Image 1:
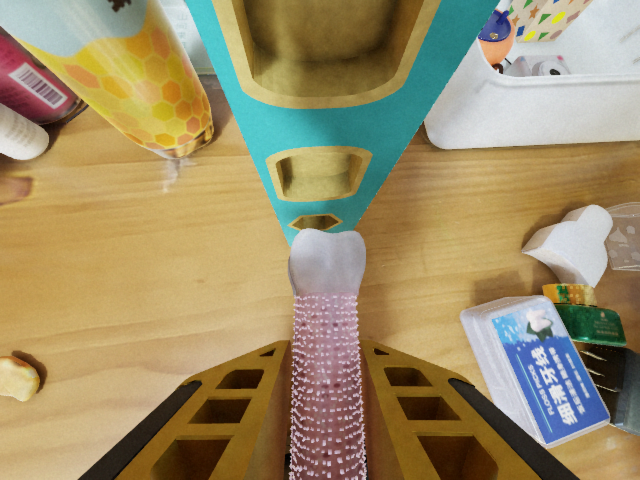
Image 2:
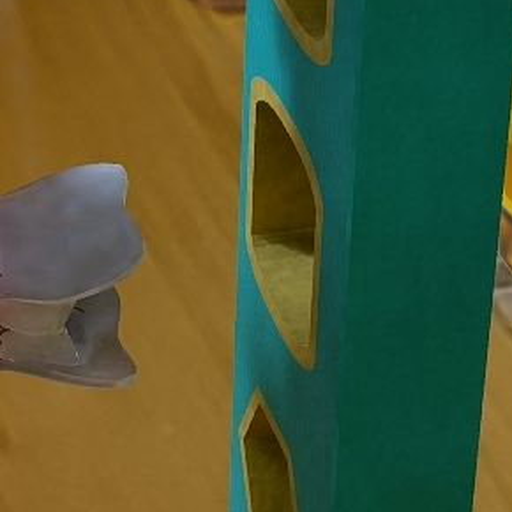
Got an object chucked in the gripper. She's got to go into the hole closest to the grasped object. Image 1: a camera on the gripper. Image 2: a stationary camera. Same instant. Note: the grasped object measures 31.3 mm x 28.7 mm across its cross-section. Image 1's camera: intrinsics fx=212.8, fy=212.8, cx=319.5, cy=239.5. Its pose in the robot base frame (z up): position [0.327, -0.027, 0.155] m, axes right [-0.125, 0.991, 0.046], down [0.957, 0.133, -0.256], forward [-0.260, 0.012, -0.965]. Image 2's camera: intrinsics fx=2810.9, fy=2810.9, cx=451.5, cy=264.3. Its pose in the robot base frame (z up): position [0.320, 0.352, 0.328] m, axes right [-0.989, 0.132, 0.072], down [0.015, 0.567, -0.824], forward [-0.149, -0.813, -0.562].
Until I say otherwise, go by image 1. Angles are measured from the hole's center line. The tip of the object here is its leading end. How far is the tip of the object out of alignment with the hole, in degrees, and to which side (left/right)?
5 degrees, right
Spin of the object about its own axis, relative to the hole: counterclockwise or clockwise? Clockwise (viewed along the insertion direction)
clockwise
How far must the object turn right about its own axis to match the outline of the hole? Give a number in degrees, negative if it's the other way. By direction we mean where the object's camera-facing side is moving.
-8
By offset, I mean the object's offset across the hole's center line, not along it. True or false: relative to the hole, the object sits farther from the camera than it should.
True
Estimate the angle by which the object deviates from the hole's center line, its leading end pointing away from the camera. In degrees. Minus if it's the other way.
1
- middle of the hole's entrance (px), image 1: [318, 179]
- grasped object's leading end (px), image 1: [323, 239]
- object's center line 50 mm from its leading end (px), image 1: [324, 371]
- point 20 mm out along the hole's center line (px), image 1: [322, 223]
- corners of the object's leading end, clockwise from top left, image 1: [300, 226], [362, 229], [339, 248], [293, 247]
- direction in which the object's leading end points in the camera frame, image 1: [-0.01, -0.96, 0.27]
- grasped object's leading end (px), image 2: [132, 273]
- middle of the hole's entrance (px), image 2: [282, 222]
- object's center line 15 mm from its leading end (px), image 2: [39, 281]
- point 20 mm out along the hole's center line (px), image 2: [163, 238]
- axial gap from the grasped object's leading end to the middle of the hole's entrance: 25.2 mm
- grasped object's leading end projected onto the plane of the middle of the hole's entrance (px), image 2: [281, 252]
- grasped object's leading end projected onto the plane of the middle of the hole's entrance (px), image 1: [318, 186]
